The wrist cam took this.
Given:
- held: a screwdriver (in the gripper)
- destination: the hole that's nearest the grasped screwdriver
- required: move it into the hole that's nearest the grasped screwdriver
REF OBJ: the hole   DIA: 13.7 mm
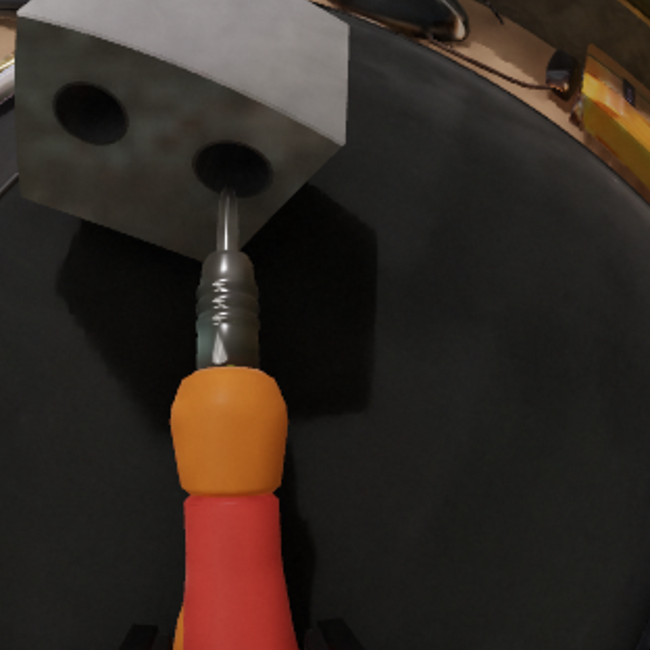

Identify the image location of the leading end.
x=228, y=185
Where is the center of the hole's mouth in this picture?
x=232, y=171
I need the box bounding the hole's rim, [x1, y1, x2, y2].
[195, 143, 269, 195]
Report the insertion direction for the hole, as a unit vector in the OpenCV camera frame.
[0.16, -0.91, 0.38]
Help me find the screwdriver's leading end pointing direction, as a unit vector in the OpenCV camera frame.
[-0.04, -0.94, 0.34]
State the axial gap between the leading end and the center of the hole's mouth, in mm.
1.6 mm
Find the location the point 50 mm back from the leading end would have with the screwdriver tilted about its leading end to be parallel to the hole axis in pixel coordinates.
x=159, y=471
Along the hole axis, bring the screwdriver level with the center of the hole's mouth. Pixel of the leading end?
x=230, y=179
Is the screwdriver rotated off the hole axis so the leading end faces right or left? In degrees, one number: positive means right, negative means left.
-11
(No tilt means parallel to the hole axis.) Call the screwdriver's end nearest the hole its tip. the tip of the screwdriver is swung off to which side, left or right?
left
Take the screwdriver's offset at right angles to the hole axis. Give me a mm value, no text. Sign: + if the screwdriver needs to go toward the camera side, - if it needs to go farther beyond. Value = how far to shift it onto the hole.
2.3
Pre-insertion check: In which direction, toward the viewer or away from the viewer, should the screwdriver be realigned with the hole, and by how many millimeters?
Toward the viewer, 2.3 mm
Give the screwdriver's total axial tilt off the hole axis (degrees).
11 degrees
